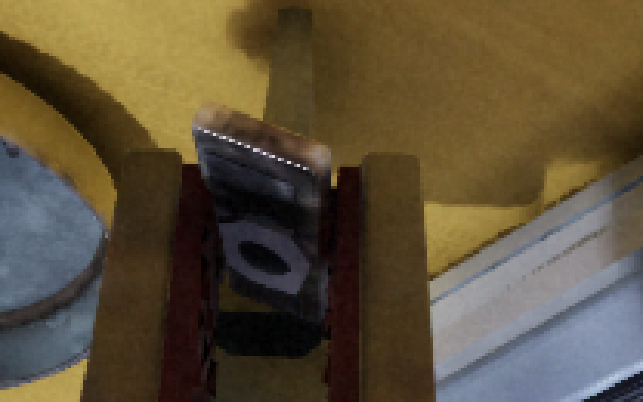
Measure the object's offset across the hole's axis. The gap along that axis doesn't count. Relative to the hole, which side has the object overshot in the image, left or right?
Right

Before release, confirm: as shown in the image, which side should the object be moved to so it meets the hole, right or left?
Left

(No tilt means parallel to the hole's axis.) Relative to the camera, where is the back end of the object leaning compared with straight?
Toward the camera

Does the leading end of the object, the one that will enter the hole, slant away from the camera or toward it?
away

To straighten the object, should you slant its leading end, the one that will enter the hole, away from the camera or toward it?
toward
